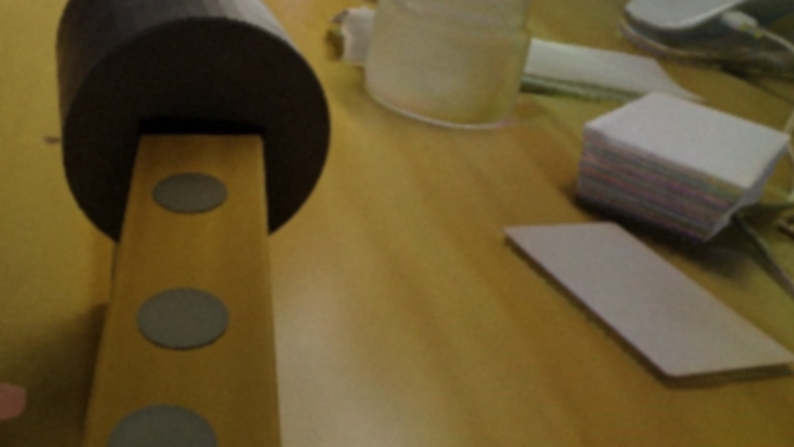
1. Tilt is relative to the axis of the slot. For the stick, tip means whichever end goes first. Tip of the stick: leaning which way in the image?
Right

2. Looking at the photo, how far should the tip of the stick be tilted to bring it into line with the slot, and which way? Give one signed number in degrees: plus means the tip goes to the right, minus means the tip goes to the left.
-11°

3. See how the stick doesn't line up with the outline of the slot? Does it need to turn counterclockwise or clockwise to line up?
clockwise
